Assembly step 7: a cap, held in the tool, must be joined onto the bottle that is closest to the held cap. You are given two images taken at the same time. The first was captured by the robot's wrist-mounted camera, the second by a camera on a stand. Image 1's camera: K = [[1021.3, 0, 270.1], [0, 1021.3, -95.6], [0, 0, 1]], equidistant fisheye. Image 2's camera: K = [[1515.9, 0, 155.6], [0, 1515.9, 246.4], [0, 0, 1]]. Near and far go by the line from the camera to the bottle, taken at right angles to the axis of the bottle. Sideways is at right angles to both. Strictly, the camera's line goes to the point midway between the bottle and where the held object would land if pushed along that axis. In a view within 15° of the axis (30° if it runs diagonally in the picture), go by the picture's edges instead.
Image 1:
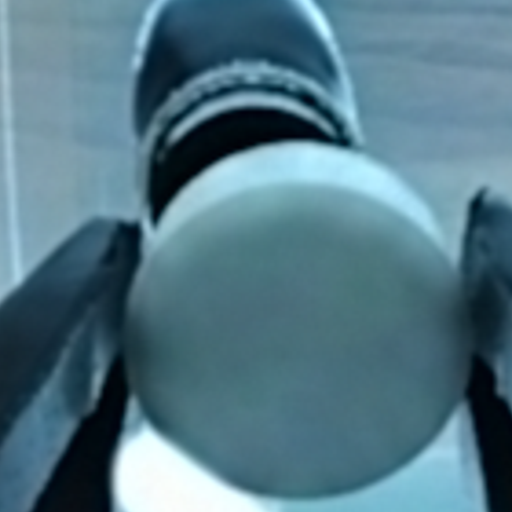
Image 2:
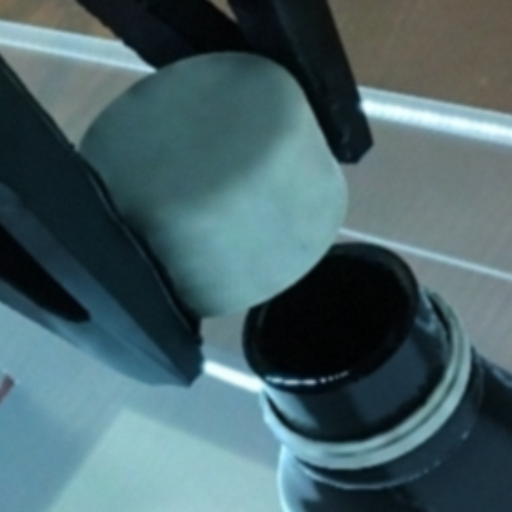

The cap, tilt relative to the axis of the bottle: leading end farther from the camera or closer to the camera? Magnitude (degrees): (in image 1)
farther, 2 degrees

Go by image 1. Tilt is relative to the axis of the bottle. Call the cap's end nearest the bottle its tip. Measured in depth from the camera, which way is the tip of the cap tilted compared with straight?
Away from the camera

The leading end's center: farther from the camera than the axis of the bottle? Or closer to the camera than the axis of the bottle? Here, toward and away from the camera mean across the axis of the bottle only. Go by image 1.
farther

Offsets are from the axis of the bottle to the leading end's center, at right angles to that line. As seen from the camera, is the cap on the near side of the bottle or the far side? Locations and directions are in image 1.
far

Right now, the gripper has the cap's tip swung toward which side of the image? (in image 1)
Right

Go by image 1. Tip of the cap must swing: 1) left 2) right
1
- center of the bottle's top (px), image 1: [255, 210]
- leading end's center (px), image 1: [298, 294]
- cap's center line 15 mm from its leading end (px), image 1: [298, 353]
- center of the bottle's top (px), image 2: [326, 313]
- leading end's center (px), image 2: [230, 226]
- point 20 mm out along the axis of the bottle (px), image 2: [265, 214]
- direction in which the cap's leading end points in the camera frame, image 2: [0.39, 0.67, 0.63]
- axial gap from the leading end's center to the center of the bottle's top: 20.6 mm
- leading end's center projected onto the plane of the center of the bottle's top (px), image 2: [295, 326]
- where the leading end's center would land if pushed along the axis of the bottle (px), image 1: [284, 234]

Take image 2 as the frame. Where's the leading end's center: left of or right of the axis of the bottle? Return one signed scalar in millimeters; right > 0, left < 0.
-4.3
